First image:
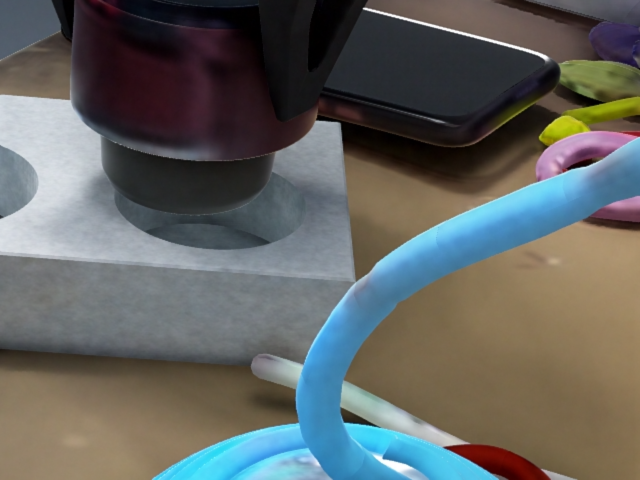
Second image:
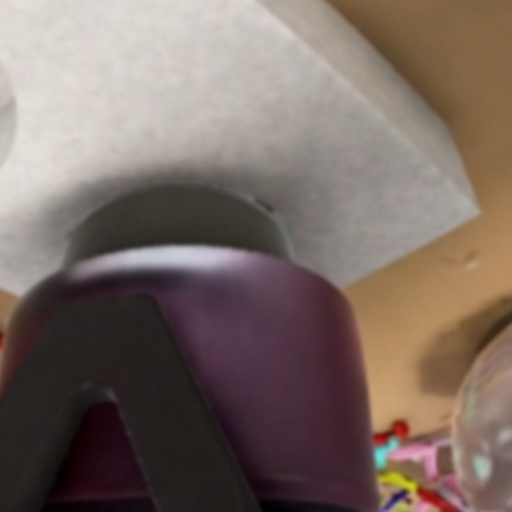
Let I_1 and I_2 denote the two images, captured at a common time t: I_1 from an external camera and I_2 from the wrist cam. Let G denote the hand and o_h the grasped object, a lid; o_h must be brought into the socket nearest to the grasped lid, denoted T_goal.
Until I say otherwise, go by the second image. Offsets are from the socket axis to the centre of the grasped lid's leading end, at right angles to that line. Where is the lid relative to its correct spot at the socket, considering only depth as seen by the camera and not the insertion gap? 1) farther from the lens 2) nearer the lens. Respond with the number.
2
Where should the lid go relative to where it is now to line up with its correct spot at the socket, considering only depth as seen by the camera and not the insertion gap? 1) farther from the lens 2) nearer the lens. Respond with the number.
1
